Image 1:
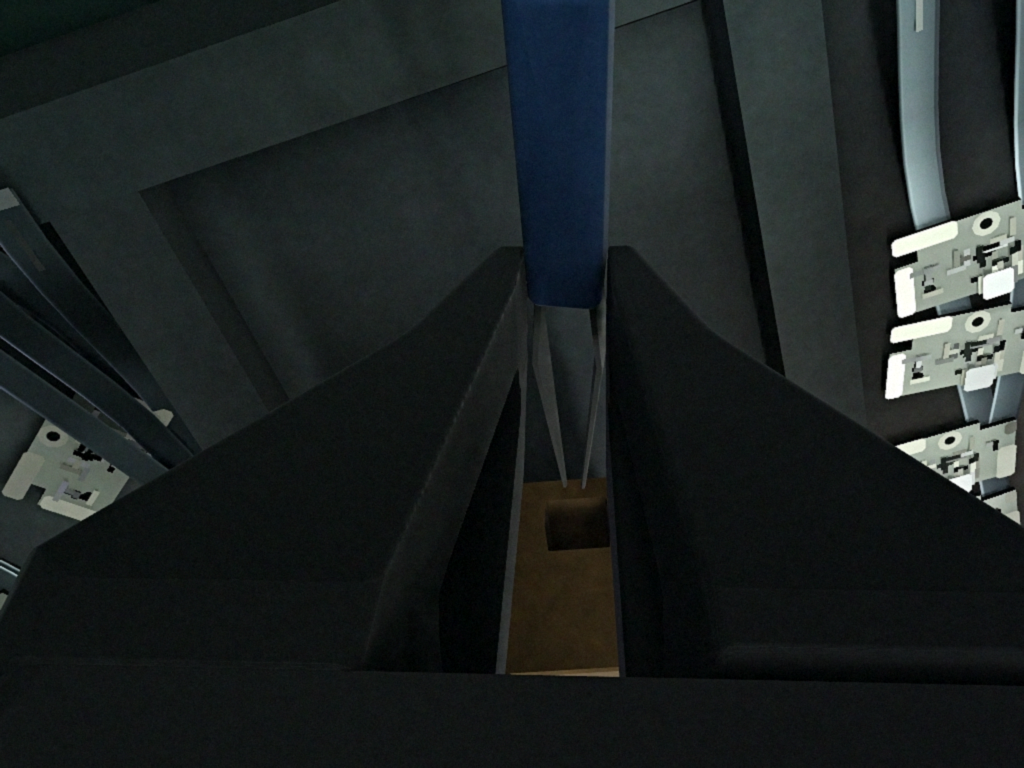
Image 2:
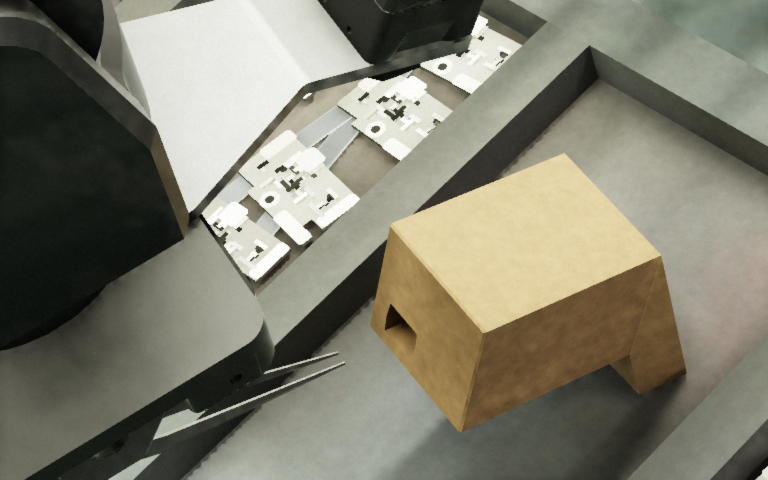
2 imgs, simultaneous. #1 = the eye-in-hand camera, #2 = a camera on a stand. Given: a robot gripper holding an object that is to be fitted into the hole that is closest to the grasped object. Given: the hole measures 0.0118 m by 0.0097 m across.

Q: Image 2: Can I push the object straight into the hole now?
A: Not yet. Swing the object's back end 2.4 degrees down in the image, pivoting on its leading end. Roll it 9.4 degrees counterclockwise, as seen from its back end. Then slide it straight in.
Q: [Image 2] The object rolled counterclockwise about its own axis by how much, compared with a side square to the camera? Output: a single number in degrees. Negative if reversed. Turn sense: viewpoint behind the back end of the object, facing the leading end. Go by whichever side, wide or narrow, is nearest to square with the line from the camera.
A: 24.9
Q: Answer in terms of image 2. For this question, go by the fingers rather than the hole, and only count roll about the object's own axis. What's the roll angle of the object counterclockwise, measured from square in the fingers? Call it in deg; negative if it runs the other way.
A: -5.0
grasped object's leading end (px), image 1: (574, 485)
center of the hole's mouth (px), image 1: (577, 523)
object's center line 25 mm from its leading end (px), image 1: (572, 422)
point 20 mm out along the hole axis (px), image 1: (573, 477)
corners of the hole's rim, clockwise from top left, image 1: (543, 500), (607, 496), (612, 546), (546, 551)
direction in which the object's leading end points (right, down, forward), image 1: [0.06, 0.45, 0.89]
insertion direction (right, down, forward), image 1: [0.08, 0.48, 0.87]
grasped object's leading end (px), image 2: (341, 358)
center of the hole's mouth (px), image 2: (400, 332)
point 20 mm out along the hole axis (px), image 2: (330, 362)
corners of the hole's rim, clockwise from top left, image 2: (389, 302), (417, 335), (411, 362), (383, 329)
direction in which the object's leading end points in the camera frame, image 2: [0.82, -0.29, 0.49]
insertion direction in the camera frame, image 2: [0.82, -0.33, 0.47]
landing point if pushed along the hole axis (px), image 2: (400, 332)
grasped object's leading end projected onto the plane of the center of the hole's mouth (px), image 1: (577, 523)
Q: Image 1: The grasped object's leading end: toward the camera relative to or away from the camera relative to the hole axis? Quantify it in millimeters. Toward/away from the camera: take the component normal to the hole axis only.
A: 0 mm
